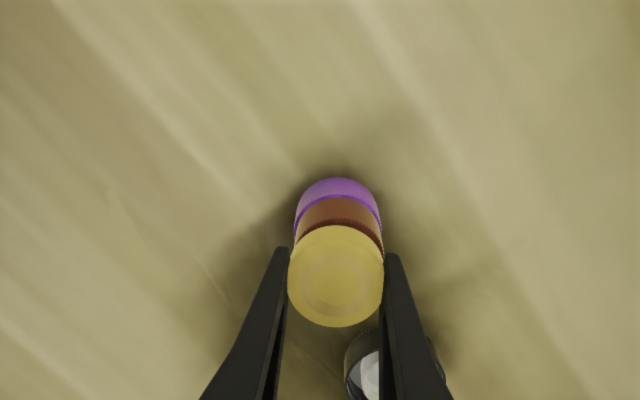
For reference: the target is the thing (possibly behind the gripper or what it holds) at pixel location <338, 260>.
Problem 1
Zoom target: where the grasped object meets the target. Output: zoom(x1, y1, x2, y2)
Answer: zoom(240, 190, 430, 380)
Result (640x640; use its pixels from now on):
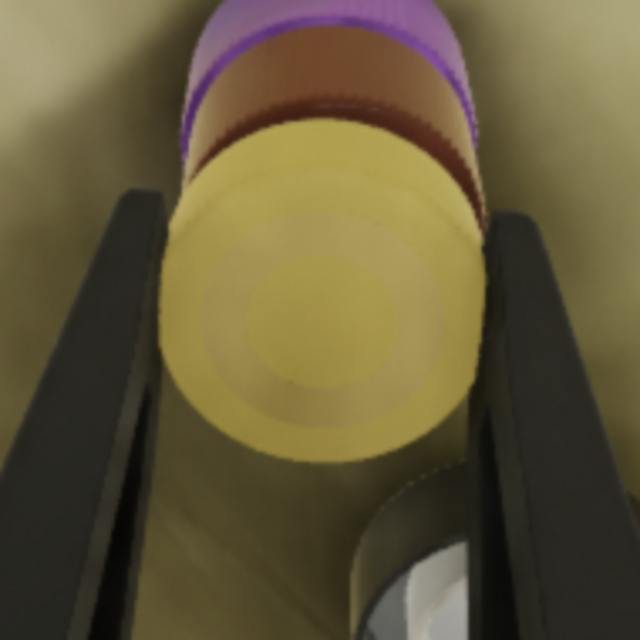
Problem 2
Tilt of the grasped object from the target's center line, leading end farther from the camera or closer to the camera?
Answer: Farther
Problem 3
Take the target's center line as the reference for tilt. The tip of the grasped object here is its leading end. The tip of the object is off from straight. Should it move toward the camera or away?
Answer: toward
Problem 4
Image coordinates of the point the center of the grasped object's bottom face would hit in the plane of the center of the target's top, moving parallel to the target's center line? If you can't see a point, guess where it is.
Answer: [323, 241]
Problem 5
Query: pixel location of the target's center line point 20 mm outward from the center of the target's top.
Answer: [334, 364]
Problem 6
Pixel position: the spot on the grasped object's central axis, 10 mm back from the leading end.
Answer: [322, 320]
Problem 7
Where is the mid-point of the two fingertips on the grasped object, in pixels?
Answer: [325, 224]
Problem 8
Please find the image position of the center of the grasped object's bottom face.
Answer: [323, 266]
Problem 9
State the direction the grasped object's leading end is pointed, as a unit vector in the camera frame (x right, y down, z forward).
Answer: [0.05, -0.32, 0.95]
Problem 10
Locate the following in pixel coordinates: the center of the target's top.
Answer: [331, 236]
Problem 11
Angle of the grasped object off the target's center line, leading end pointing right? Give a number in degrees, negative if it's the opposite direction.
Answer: 1
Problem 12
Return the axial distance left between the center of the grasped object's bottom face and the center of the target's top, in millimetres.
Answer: 4.3 mm
